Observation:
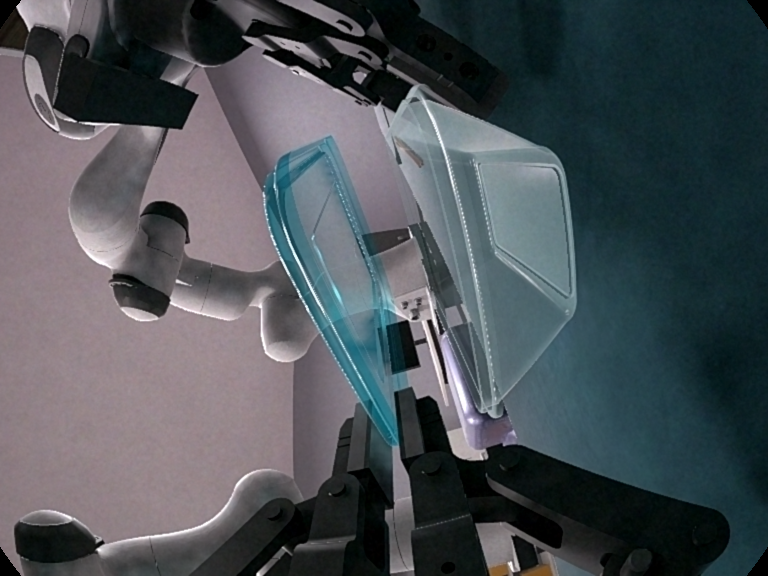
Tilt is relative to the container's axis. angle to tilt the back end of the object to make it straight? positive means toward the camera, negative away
+2°
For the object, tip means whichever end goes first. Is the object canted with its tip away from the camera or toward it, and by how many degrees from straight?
Tip toward the camera, 2°
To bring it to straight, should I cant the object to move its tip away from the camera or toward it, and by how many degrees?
Tip away from the camera, 2°
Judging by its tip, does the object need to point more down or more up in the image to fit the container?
down
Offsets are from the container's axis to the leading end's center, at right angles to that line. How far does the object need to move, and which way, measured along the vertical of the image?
3.9 mm toward the top
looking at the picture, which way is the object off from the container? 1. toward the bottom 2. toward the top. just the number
1
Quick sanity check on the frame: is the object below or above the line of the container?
Below
